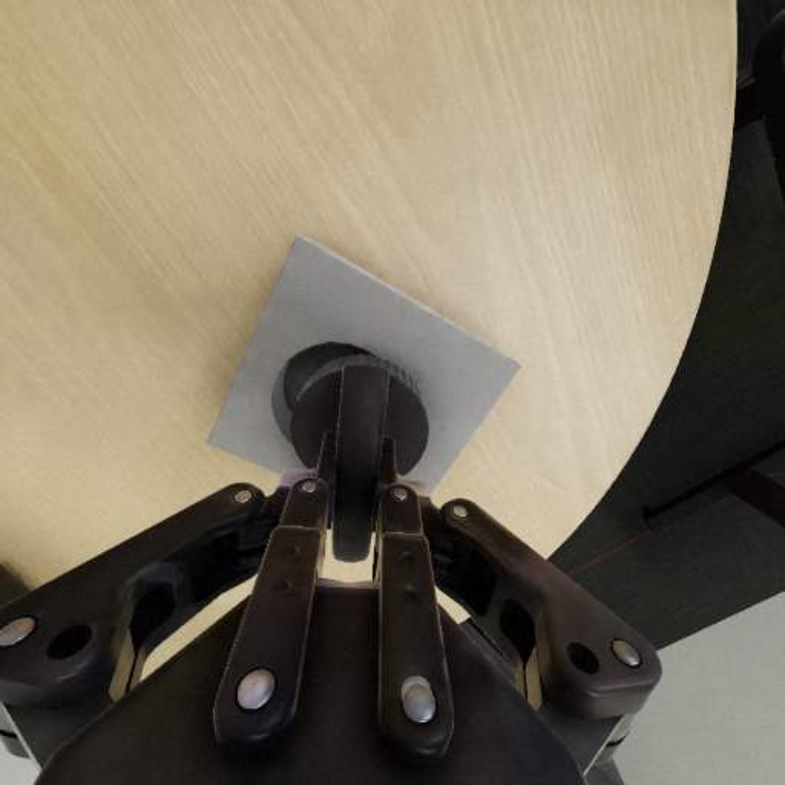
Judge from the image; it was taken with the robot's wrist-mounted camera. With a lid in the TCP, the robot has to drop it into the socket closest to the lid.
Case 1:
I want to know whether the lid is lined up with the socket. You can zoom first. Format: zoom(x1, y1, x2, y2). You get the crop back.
zoom(230, 240, 570, 580)
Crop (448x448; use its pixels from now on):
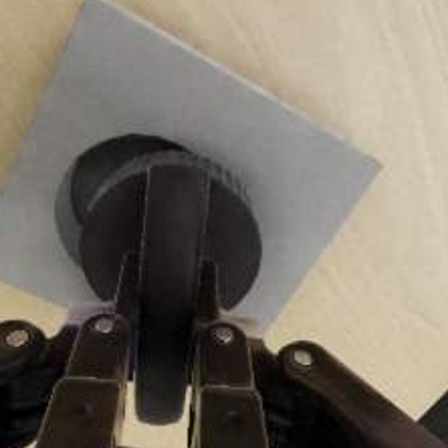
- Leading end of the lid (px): (173, 230)
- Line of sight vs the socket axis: 23.8°
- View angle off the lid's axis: 26.4°
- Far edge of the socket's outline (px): (129, 291)
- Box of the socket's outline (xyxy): [54, 134, 225, 292]
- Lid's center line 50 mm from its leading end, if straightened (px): (167, 297)
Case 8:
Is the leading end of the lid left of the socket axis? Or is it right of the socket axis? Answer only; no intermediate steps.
Right
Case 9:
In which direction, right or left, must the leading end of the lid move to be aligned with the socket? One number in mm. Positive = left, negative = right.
14
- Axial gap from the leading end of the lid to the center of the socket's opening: 5 mm
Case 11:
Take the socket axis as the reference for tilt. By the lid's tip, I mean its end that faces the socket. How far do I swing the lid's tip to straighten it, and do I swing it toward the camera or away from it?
1.8°, away from the camera
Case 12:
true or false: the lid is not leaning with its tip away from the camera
true
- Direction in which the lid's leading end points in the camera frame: [-0.05, -0.39, 0.92]
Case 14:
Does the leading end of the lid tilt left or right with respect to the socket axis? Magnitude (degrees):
Left, 0.7°
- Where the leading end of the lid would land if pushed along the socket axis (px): (174, 225)
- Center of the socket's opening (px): (141, 218)
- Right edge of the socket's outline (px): (224, 233)
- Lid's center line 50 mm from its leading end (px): (168, 302)
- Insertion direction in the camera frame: [-0.04, -0.35, 0.93]
